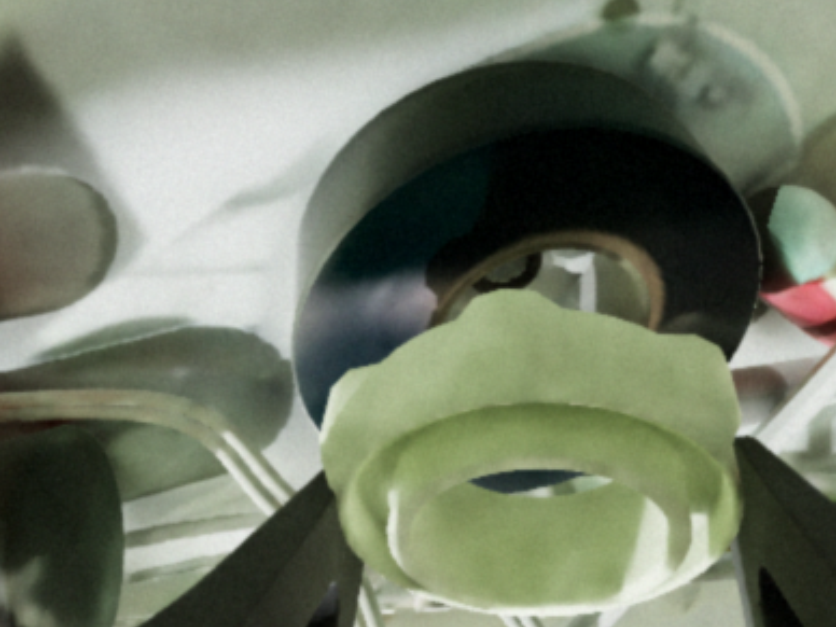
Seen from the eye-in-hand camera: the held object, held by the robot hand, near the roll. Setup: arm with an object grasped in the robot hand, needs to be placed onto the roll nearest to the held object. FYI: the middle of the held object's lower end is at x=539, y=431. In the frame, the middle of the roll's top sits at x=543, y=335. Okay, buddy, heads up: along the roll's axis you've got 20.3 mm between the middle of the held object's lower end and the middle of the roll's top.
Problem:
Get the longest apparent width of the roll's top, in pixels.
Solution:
491 px
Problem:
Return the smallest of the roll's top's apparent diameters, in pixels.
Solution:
349 px
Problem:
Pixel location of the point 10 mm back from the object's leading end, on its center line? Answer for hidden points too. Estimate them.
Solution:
x=539, y=507
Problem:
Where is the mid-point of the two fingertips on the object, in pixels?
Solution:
x=544, y=484
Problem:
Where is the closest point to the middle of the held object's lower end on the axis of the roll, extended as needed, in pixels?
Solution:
x=582, y=443
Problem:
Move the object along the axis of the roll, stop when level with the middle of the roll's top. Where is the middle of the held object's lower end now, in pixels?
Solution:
x=506, y=322
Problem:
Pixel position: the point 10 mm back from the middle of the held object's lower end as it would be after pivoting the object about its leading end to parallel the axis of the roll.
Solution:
x=560, y=501
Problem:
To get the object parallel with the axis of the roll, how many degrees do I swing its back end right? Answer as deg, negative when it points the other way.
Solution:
15.0
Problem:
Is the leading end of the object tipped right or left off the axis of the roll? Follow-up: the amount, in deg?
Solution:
Right, 15.0°
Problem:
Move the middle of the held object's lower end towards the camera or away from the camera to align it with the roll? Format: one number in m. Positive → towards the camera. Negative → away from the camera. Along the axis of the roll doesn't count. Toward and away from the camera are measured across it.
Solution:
-0.006
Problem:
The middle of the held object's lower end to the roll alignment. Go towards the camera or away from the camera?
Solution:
Away
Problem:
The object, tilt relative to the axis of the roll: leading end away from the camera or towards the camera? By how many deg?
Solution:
Towards, 1.9°
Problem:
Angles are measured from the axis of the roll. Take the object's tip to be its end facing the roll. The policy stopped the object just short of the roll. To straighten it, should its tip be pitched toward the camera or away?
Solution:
Its tip should be pitched away from the camera.
